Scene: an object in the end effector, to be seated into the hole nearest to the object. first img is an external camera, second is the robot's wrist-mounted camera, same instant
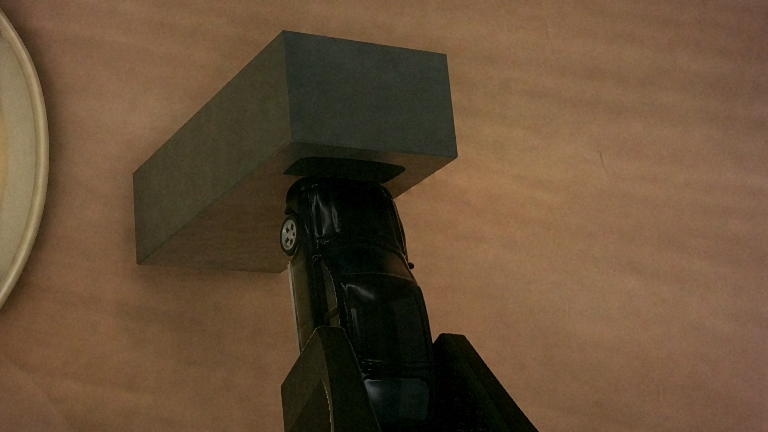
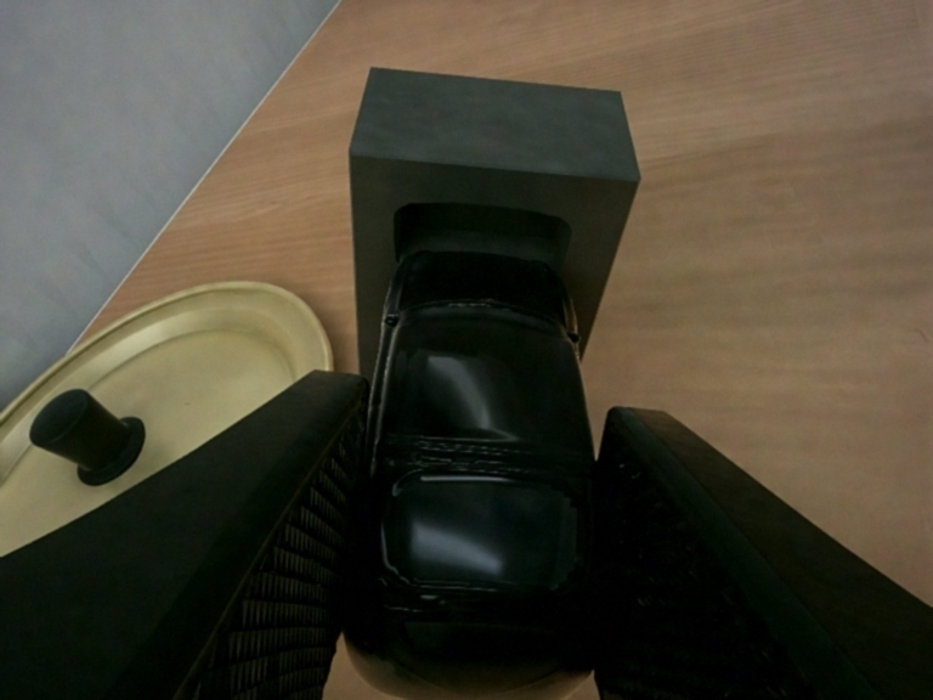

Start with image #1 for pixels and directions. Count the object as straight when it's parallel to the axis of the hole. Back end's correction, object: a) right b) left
b
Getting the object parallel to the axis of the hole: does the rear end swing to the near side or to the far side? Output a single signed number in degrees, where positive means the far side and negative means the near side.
5
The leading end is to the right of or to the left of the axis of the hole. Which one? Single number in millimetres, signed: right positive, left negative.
-2.4
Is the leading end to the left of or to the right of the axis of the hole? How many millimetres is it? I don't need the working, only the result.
2.4 mm left
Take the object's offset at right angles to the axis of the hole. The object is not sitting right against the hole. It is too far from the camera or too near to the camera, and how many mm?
Too far from the camera, by 4.7 mm.
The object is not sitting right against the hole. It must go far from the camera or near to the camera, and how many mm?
Near to the camera, by 4.7 mm.
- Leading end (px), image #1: (337, 180)
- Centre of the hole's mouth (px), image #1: (346, 169)
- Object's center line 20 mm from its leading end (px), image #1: (348, 257)
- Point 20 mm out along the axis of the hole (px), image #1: (353, 250)
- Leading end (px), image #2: (479, 267)
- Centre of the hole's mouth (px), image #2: (481, 239)
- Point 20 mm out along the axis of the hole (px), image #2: (479, 328)
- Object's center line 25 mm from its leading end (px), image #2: (477, 372)
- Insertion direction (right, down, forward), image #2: [0.03, -0.74, 0.67]
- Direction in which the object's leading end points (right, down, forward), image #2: [0.03, -0.68, 0.74]
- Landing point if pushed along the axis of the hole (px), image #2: (479, 264)
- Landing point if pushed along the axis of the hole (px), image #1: (337, 177)
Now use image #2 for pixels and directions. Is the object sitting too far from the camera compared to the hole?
Yes
